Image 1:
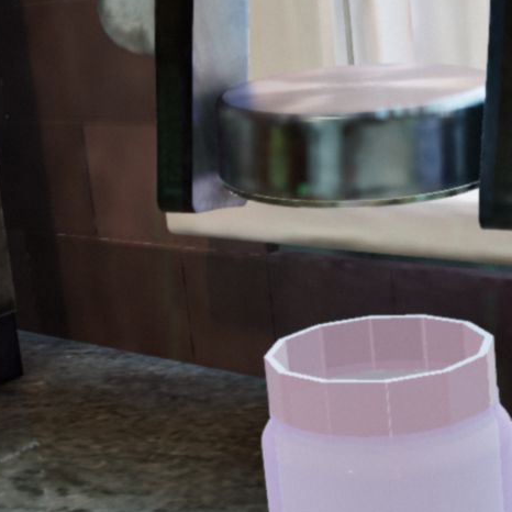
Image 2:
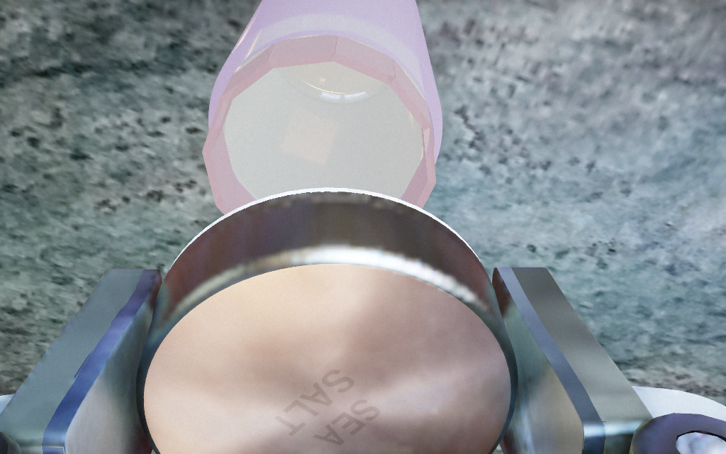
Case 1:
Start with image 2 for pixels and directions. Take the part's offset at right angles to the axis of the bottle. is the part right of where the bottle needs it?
yes
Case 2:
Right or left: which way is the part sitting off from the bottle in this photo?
right
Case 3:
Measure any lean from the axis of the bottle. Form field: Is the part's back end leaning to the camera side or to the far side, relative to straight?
The back end leans 2° to the far side.
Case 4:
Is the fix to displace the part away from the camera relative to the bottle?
No
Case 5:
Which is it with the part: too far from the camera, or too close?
Too far from the camera, 8.7 mm.
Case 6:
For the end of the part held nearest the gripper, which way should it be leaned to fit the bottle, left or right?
left
